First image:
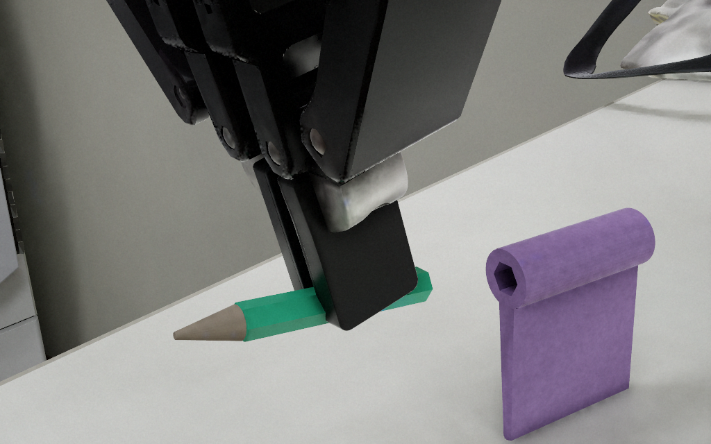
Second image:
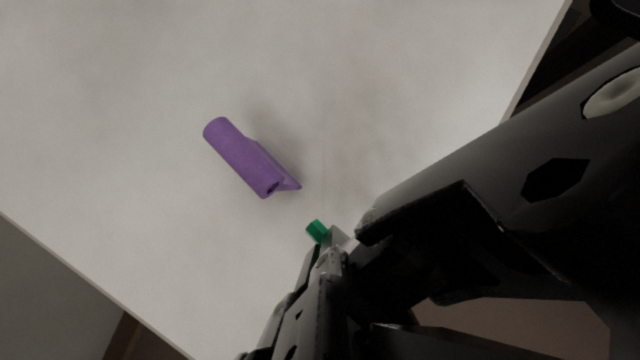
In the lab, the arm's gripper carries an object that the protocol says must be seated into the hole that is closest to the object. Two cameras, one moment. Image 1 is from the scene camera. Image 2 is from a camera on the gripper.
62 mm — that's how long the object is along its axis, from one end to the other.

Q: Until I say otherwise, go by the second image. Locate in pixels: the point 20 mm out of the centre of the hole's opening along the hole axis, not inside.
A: (300, 216)
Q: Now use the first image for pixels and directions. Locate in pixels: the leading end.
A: (422, 283)
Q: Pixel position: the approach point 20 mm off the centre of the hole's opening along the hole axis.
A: (441, 300)
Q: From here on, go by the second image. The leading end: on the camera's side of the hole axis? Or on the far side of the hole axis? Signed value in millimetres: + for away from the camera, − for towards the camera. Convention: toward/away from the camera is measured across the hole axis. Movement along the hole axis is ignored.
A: -8.0
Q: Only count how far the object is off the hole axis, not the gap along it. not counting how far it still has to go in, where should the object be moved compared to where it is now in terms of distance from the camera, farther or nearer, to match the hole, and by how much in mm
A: farther, 8.0 mm
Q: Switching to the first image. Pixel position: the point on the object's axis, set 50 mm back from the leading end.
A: (229, 324)
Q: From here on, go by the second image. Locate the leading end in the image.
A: (310, 225)
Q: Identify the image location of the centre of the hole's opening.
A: (273, 187)
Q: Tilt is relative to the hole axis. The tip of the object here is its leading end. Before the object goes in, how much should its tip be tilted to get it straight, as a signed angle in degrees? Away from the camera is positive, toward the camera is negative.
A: -7°
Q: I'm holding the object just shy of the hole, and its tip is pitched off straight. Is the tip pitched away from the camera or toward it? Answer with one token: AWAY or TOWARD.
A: AWAY
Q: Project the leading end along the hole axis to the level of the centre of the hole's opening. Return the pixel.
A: (270, 183)
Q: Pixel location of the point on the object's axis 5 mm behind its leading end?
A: (318, 232)
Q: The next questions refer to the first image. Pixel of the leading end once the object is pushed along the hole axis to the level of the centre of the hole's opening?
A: (512, 254)
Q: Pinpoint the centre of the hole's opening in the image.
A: (505, 278)
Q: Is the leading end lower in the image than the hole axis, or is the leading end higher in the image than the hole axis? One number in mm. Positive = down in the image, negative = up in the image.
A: -5.2
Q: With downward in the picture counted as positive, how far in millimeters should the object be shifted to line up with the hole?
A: +5.2 mm
